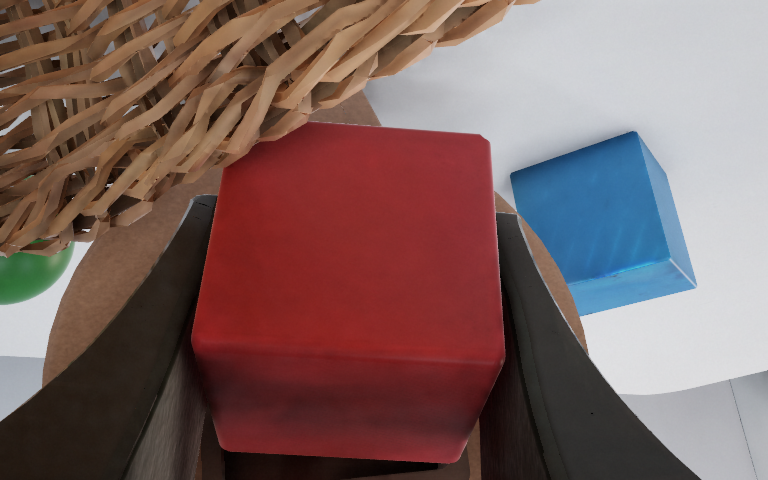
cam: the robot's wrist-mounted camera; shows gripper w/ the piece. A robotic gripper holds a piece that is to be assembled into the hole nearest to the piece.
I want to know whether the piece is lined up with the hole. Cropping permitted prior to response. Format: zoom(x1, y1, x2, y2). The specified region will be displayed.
zoom(80, 60, 500, 480)
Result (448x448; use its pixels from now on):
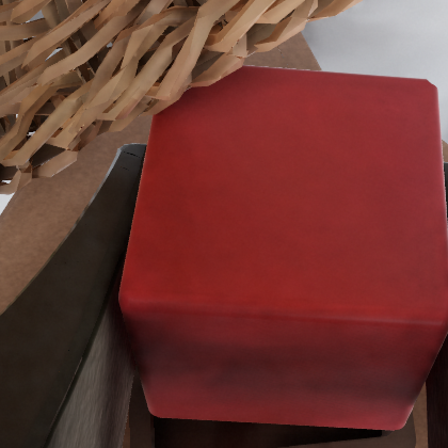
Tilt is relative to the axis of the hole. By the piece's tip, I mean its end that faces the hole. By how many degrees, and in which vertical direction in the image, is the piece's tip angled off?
13.3° down
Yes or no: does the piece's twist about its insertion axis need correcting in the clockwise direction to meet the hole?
No
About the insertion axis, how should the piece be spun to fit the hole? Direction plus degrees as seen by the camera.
CCW 9.3°
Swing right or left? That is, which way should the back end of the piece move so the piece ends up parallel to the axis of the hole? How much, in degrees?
2.4° right
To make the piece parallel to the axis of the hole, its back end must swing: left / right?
right
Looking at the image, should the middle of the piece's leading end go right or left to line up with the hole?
left
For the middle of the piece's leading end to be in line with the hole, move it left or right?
left
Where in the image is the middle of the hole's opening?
(266, 326)
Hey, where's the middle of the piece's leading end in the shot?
(284, 311)
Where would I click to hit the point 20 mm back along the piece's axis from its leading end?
(289, 263)
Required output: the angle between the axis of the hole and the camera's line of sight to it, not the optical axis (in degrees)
13.2
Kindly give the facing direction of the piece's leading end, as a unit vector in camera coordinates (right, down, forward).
[-0.08, 0.57, 0.81]
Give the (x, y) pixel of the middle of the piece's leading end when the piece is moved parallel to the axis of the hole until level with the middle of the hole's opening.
(278, 327)
